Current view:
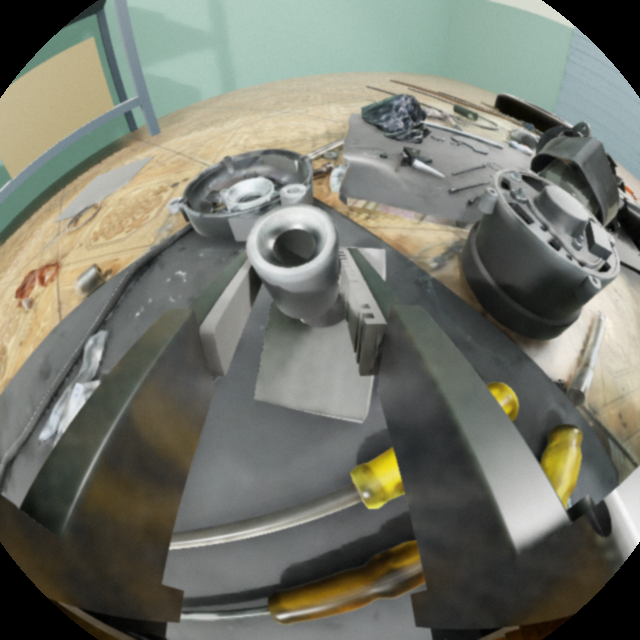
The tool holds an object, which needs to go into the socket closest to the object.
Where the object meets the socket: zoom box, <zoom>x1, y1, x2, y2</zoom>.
<zoom>220, 210, 410, 400</zoom>
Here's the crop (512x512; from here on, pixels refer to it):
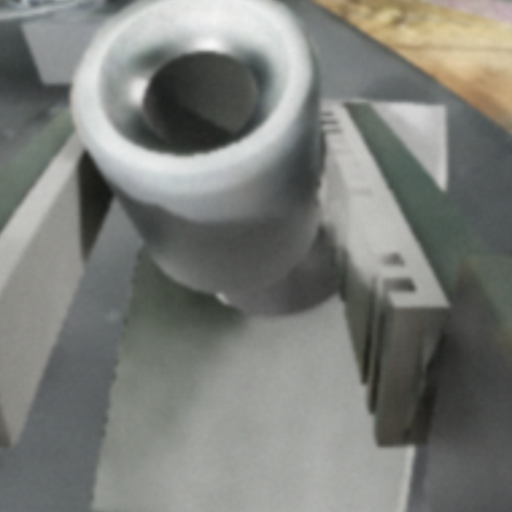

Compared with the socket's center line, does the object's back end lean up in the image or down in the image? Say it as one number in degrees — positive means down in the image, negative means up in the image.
-3

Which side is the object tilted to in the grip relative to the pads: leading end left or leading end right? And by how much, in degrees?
right, 5°

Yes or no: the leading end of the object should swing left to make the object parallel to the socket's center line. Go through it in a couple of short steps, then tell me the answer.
Leading end at (229, 207)
30 mm back along its center line: (198, 94)
If it were straight, that would be at (154, 111)
The difference has a component of 42.7 px right
At about 8.6 px/mm, that's 42.7 / 8.6 = 5.0 mm
Its back end leans asin(5.0 / 30) = 10° that way, so its leading end points left
Answer: no
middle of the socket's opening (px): (278, 226)
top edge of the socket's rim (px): (277, 143)
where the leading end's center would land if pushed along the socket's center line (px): (245, 227)
